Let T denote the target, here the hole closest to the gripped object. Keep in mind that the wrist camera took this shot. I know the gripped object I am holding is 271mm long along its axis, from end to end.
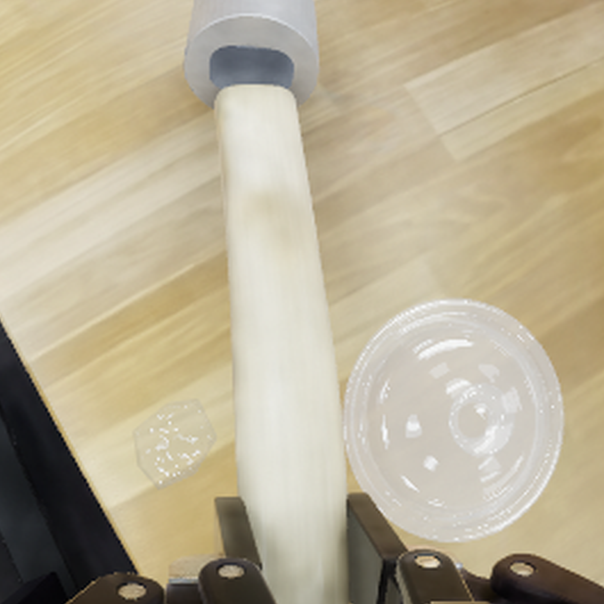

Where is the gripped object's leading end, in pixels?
[254, 102]

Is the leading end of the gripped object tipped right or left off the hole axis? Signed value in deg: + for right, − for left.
-7

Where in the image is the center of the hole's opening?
[251, 70]

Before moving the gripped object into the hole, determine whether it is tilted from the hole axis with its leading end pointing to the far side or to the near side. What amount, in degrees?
Near side, 5°

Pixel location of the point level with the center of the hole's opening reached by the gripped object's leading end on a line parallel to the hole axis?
[254, 98]

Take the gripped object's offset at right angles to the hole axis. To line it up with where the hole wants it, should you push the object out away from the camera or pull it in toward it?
Pull in

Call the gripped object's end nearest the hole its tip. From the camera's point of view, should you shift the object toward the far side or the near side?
The near side

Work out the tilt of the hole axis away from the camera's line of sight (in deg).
36°

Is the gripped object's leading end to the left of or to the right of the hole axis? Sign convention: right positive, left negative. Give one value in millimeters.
1.5

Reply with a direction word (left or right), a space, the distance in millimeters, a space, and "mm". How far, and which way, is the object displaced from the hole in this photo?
right 1.5 mm
